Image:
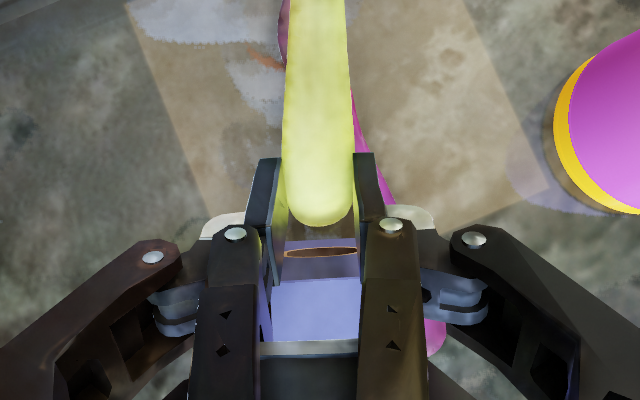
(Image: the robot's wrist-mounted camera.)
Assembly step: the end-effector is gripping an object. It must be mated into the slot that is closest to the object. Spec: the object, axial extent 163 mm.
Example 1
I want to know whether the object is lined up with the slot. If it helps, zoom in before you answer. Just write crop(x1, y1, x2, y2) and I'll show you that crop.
crop(140, 0, 500, 360)
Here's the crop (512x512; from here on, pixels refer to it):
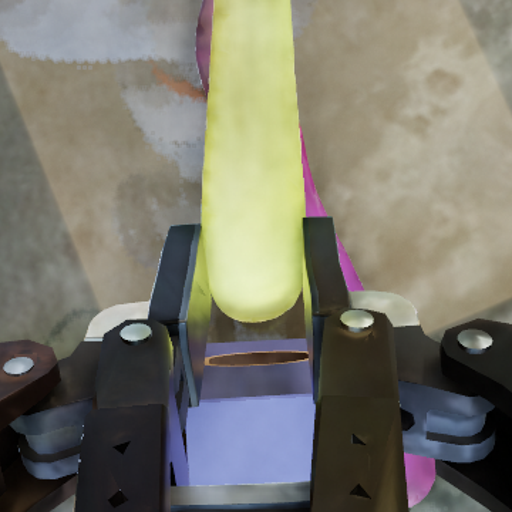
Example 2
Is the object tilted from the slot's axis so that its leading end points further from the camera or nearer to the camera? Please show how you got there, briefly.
If it were straight, the object would be seen about 63° from end-on
It's seen about 55° from end-on
Its tail end leans 63 - 55 = 8° nearer to the camera, so its leading end points further from the camera
=> Further
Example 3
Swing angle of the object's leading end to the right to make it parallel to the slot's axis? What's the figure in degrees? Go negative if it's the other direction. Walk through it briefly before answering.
Leading end at (257, 320)
50 mm back along its center line: (249, 114)
If it were straight, that would be at (252, 104)
The difference has a component of 3.2 px to the left
At about 4.95 px/mm, that's 3.2 / 4.95 = 0.6 mm
Its tail end leans asin(0.6 / 50) = 1° that way, so its leading end points to the right
=> -1
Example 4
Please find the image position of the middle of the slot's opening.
(258, 358)
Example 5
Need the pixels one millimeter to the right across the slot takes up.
4.2
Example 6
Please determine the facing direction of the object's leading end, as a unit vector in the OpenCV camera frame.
[0.03, 0.84, 0.54]
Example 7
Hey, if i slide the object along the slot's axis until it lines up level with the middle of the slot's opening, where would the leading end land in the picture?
(258, 359)
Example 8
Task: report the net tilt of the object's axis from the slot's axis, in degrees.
8°
